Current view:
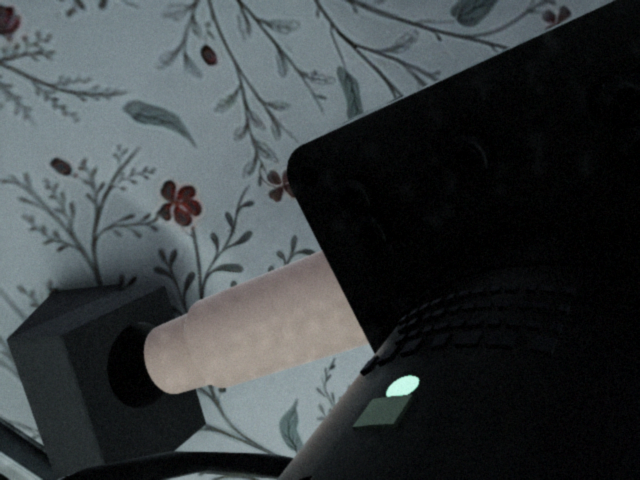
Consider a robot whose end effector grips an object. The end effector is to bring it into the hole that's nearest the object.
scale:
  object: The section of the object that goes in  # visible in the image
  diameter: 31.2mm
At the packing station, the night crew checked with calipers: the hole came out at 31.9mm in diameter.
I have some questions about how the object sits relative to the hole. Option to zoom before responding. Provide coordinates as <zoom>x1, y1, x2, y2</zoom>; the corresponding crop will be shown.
<zoom>0, 90, 390, 480</zoom>
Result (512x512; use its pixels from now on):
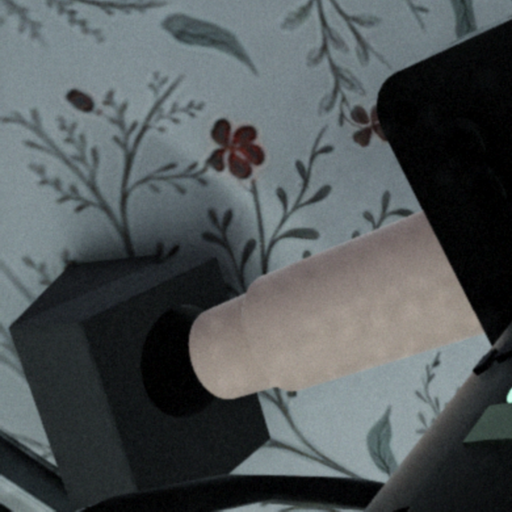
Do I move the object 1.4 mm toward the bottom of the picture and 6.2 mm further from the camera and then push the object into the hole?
No. Swing the object's back end 14° toward the bottom of the picture and 6° nearer to the camera, pivoting on its leading end. Then make that move, and push it straight in.
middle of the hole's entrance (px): (186, 360)
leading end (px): (219, 354)
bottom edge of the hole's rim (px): (184, 417)
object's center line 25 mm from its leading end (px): (294, 327)
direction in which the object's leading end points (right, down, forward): [-0.87, 0.35, 0.35]
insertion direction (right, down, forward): [-0.86, 0.13, 0.50]
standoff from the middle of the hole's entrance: 19.4 mm
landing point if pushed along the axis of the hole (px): (169, 356)
